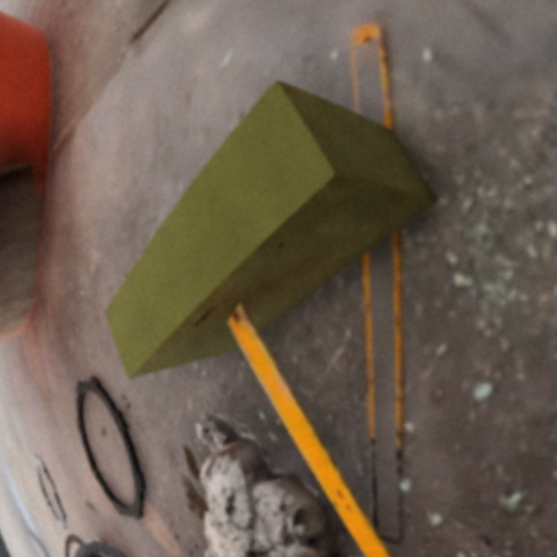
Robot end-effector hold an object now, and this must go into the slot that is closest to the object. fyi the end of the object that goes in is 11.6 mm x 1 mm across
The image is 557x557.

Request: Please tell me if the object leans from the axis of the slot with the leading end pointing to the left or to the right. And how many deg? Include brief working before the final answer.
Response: Leading end at (233, 312)
50 mm back along its center line: (326, 470)
If it were straight, that would be at (312, 478)
The difference has a component of 15.8 px to the right
At about 3.74 px/mm, that's 15.8 / 3.74 = 4.2 mm
Its back end leans asin(4.2 / 50) = 5° that way, so its leading end points to the left
Answer: 5° left
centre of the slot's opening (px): (206, 315)
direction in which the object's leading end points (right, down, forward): [-0.51, -0.85, 0.16]
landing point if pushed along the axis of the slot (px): (230, 304)
